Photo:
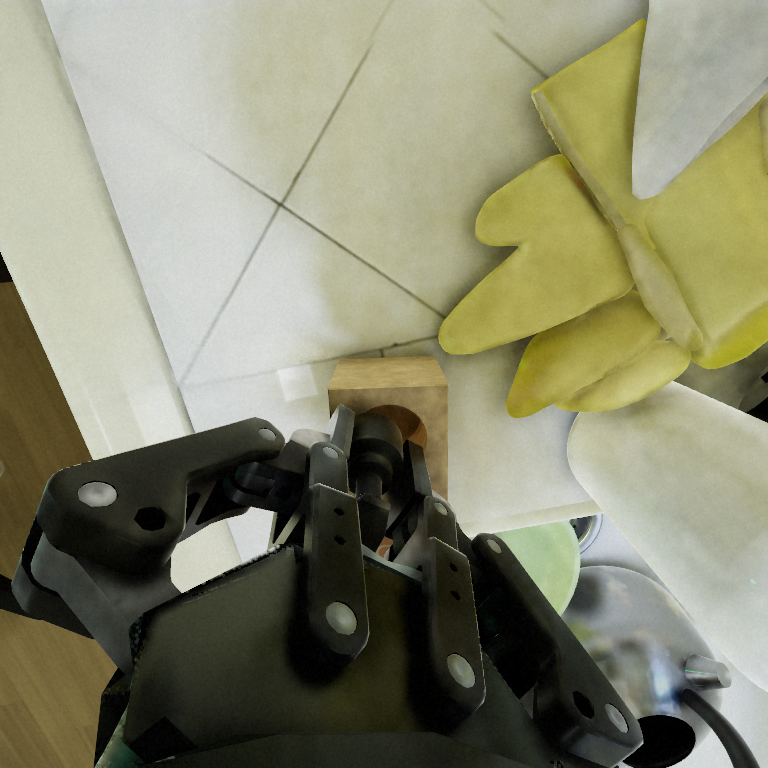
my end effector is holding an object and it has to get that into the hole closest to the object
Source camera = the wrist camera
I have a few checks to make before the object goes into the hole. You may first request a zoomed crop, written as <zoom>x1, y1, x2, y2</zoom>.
<zoom>310, 370, 520, 580</zoom>
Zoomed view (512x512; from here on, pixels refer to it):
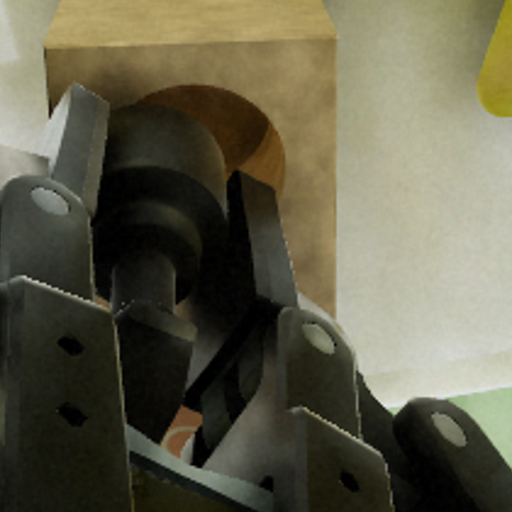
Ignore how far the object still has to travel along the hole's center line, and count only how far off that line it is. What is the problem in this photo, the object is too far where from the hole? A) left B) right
A
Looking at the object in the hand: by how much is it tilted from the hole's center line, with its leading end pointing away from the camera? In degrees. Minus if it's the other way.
-3
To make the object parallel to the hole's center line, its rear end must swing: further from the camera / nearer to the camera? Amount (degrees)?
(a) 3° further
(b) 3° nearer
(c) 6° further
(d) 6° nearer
b
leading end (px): (146, 172)
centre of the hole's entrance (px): (193, 171)
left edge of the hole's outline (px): (99, 169)
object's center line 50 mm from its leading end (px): (134, 359)
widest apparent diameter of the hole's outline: 187 px
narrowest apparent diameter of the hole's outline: 168 px
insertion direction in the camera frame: [0.00, -0.30, 0.95]
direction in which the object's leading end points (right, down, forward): [0.00, -0.35, 0.94]
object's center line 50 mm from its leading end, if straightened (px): (135, 341)
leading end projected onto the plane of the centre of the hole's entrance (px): (147, 167)
